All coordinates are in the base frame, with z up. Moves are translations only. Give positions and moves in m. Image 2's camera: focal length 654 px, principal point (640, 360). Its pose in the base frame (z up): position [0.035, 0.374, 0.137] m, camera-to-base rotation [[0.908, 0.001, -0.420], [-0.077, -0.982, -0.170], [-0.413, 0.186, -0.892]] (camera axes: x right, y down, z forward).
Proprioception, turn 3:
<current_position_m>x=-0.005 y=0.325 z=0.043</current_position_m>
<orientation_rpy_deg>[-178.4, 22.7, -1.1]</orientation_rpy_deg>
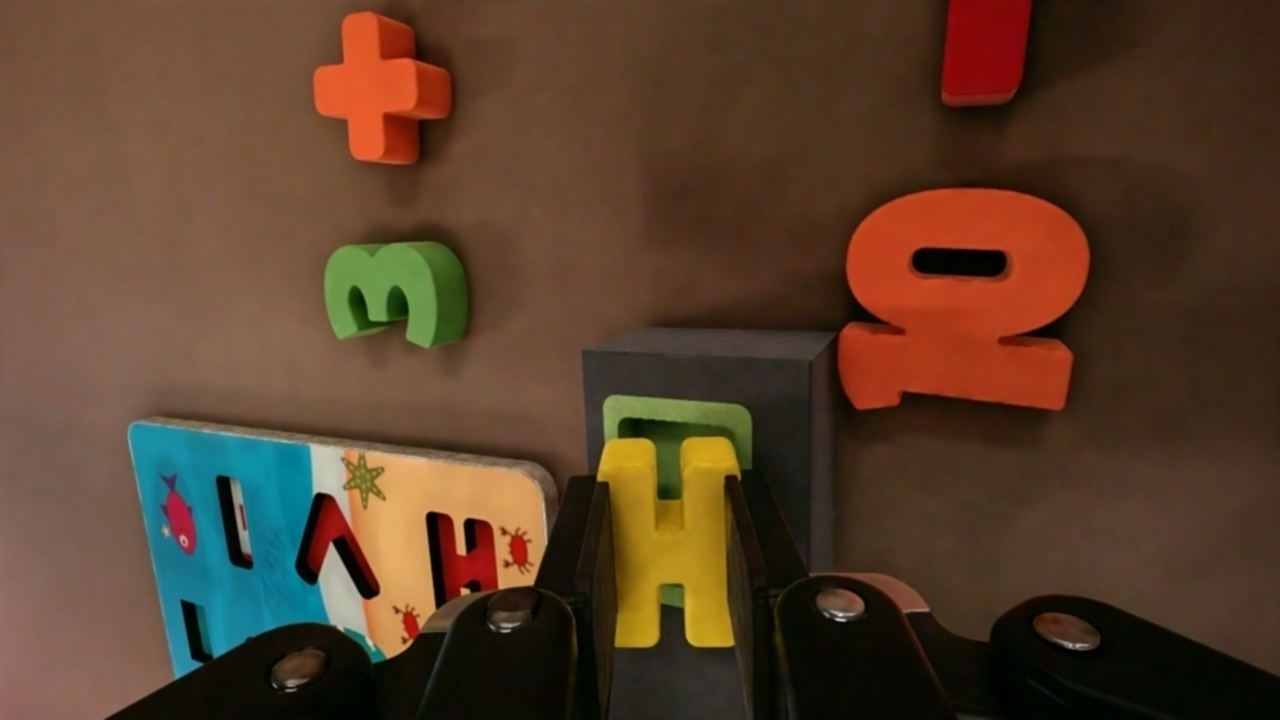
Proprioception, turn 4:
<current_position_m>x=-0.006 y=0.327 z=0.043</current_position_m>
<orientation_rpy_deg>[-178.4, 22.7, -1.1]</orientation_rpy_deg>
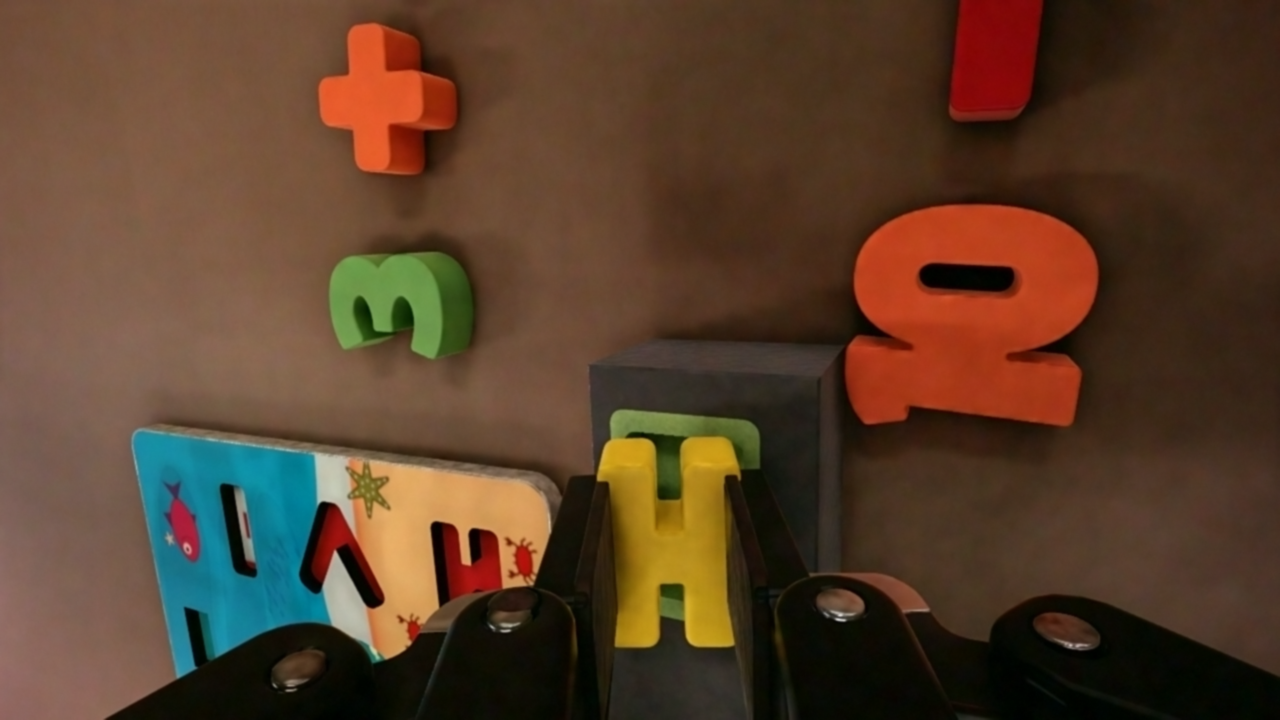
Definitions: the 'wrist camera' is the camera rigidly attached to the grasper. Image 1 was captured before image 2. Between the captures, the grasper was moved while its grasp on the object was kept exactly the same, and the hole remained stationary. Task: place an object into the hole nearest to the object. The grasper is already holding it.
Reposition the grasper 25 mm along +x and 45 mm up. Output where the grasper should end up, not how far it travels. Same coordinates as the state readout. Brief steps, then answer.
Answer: Now at x=-0.006 y=0.327 z=0.043
Move by x=0.025 y=0.000 z=0.045
x: -0.006 + 0.025 = 0.019
y: 0.327 + 0.000 = 0.327
z: 0.043 + 0.045 = 0.088
Answer: x=0.019 y=0.327 z=0.088

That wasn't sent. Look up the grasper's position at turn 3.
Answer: x=-0.005 y=0.325 z=0.043

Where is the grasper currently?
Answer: x=-0.006 y=0.327 z=0.043
